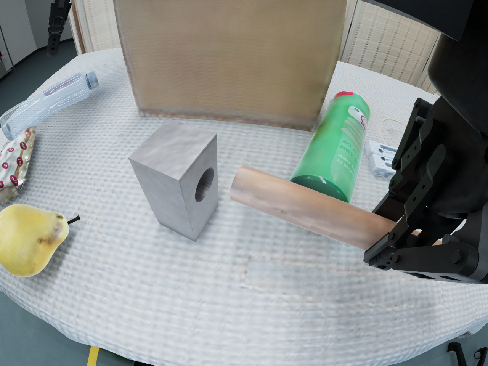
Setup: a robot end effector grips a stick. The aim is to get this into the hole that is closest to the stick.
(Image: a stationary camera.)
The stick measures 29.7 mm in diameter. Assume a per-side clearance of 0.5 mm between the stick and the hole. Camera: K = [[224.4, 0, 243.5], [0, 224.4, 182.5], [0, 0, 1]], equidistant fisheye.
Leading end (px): (237, 182)
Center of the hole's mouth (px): (204, 185)
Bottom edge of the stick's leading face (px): (230, 199)
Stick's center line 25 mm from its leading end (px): (266, 193)

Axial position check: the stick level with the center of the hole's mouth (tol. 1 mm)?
No
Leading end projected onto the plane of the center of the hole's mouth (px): (210, 171)

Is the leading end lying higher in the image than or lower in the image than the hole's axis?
Higher

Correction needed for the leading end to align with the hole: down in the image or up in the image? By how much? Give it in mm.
11.9 mm down

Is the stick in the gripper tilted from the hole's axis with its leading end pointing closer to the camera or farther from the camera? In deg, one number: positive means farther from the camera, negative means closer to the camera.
+1

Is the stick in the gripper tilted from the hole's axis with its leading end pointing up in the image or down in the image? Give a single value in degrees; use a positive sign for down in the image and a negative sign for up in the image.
+1
